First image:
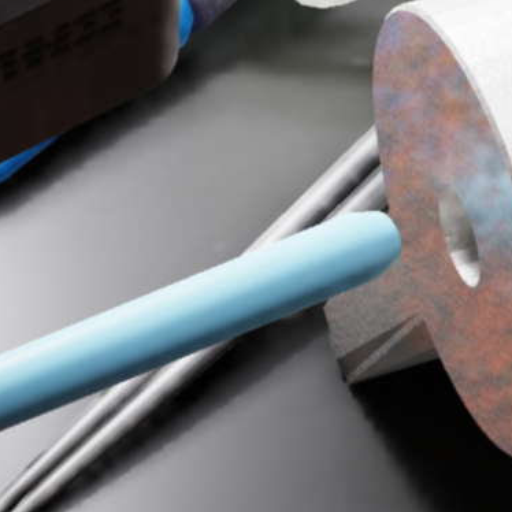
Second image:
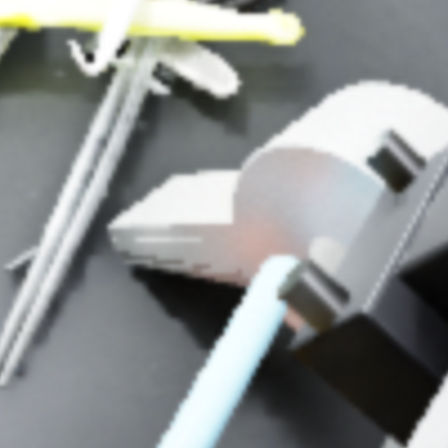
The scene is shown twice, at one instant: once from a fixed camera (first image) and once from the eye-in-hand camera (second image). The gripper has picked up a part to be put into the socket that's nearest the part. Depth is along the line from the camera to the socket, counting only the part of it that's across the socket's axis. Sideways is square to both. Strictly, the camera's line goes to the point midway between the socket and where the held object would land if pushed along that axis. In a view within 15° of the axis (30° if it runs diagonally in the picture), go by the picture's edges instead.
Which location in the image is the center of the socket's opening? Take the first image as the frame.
(459, 235)
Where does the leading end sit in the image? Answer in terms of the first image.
(384, 237)
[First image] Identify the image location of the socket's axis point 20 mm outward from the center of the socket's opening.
(309, 278)
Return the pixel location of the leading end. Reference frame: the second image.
(286, 267)
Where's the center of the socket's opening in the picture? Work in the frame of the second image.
(334, 263)
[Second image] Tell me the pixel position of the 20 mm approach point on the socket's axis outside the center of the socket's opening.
(278, 315)
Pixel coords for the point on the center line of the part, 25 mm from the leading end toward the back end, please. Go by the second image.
(242, 345)
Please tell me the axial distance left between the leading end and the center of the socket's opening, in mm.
7.3 mm
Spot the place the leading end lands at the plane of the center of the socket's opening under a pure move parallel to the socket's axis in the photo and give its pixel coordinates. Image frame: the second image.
(306, 249)
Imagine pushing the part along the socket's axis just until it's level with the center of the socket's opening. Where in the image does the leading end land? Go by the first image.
(438, 221)
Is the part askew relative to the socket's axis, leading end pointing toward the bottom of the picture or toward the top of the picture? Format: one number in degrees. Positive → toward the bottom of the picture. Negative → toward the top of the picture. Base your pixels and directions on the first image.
-5
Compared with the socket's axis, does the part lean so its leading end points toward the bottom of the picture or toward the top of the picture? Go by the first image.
up
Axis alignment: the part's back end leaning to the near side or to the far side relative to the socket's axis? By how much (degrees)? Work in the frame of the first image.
near side, 17°
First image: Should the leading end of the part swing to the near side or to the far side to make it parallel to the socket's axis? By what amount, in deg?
near side, 17°
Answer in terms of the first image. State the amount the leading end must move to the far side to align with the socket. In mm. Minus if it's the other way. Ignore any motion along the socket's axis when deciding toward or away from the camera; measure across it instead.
-7.4
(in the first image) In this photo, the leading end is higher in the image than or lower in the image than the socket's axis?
higher
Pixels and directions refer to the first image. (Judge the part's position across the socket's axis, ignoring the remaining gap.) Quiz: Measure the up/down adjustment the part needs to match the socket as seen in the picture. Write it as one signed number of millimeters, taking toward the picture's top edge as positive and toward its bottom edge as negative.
-2.4 mm
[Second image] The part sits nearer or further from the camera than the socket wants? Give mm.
Further, 4.1 mm.
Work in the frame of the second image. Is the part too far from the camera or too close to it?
Too far from the camera, by 4.1 mm.
